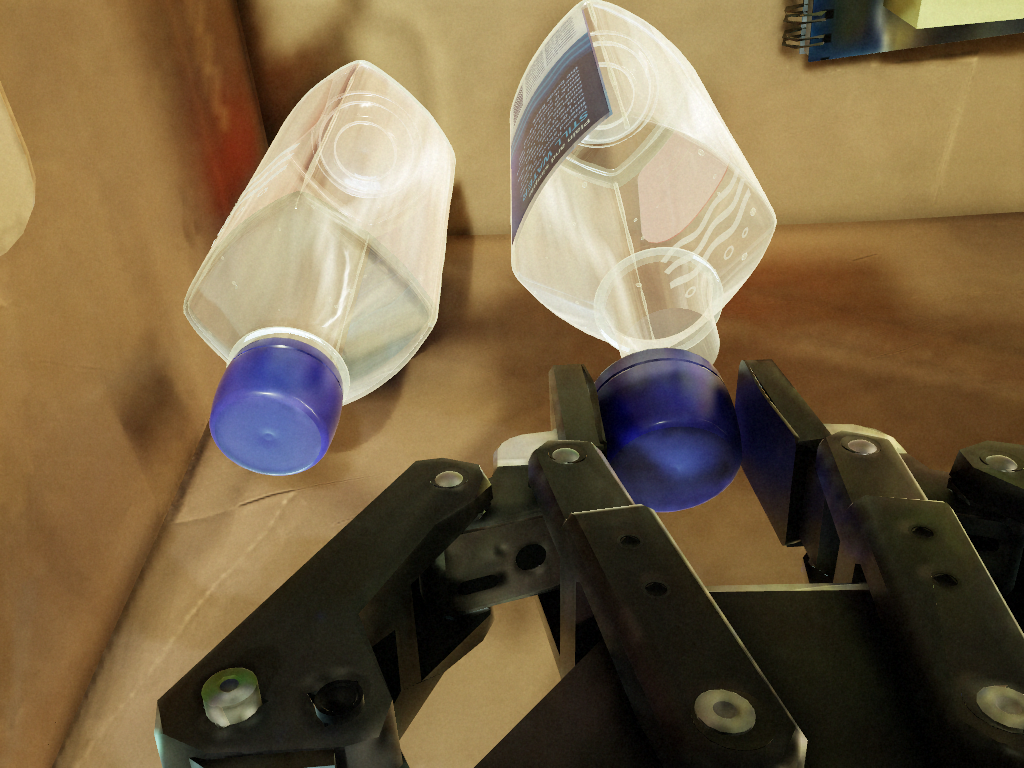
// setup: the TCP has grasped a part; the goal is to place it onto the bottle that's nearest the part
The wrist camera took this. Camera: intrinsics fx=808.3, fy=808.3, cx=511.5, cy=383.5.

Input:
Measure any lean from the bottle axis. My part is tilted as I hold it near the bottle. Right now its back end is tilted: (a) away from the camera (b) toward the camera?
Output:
a
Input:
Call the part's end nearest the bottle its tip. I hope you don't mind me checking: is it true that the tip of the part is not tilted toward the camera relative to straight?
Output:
No
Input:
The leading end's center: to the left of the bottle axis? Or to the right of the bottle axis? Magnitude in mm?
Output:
left, 5.9 mm
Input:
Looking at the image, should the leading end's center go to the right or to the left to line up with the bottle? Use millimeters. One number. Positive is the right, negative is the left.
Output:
5.9
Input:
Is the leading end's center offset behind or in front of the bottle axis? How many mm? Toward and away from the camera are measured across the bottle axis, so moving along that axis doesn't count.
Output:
behind, 1.8 mm
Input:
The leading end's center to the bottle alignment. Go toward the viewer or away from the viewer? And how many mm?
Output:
toward, 1.8 mm
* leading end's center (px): (654, 397)
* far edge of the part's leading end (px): (666, 441)
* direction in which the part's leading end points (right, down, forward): [-0.02, -0.67, 0.74]
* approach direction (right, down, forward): [-0.01, -0.62, 0.78]
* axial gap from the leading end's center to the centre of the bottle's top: 13.1 mm
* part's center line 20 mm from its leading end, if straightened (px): (669, 460)
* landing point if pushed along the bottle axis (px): (646, 361)
